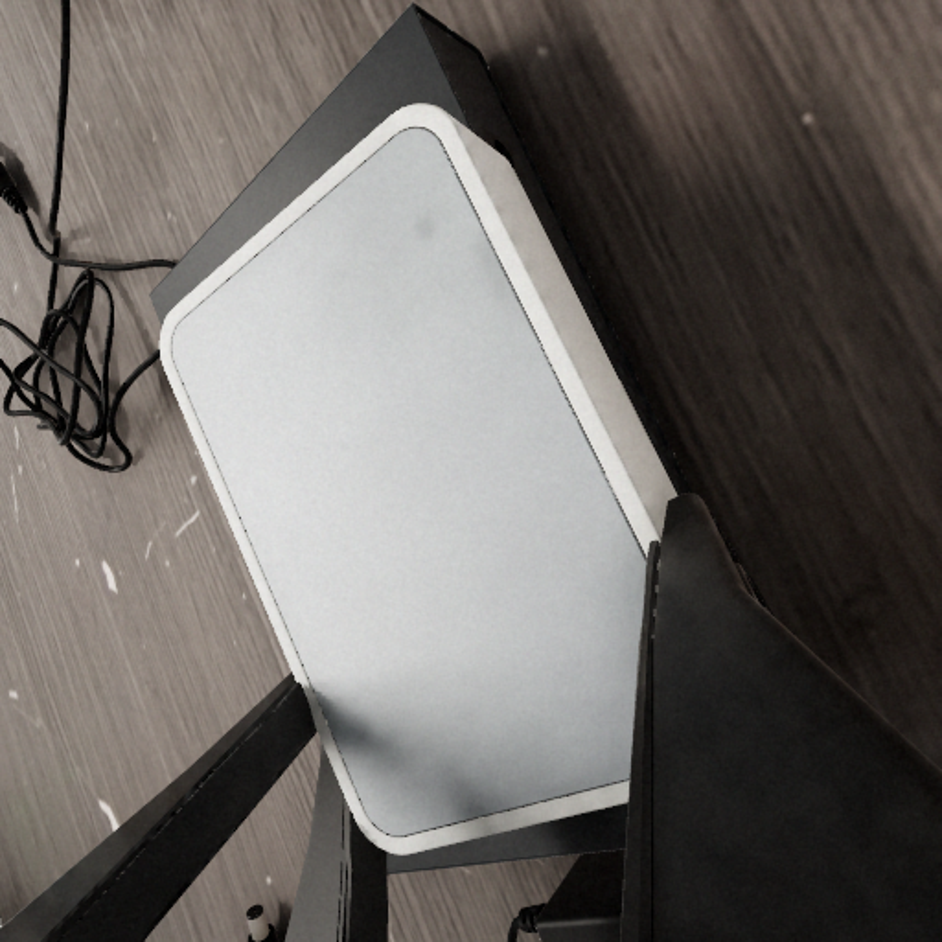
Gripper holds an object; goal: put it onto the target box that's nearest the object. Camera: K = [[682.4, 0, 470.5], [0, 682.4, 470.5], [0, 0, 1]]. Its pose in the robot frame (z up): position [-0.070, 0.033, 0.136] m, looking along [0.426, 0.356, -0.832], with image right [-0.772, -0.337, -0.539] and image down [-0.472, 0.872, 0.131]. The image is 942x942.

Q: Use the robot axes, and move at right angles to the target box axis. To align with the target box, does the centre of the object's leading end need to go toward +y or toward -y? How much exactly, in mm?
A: +y, 13.1 mm
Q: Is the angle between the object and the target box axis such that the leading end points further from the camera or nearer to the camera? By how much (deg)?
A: Further, 6.7°
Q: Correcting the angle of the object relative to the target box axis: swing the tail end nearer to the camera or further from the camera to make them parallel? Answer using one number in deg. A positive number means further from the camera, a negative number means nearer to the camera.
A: 6.7
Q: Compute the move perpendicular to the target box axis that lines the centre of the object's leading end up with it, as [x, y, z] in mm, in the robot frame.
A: [18.9, 13.1, 0.0]
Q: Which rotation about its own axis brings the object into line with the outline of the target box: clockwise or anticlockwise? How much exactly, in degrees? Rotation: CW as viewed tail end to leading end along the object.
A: Clockwise, 1.0°
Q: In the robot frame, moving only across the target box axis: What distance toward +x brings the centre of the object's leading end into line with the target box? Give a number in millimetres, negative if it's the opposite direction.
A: 18.9
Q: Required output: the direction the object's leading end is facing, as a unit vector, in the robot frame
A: [0.09, 0.08, -0.99]
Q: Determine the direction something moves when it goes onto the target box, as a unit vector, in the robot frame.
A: [0.00, 0.00, -1.00]
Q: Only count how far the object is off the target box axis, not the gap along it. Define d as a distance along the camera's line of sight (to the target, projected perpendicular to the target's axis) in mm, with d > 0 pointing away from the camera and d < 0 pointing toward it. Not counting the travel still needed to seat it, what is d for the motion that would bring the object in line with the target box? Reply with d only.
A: 22.8
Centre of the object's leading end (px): (463, 488)
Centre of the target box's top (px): (391, 494)
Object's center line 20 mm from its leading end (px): (405, 504)
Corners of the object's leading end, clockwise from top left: (235, 338), (495, 131), (781, 698), (435, 795)
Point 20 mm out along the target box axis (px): (323, 511)
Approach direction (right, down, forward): [0.54, -0.13, 0.83]
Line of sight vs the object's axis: 28.0°
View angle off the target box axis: 40.6°
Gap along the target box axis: 6.8 mm
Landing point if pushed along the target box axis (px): (482, 483)
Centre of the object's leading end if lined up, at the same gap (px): (370, 499)
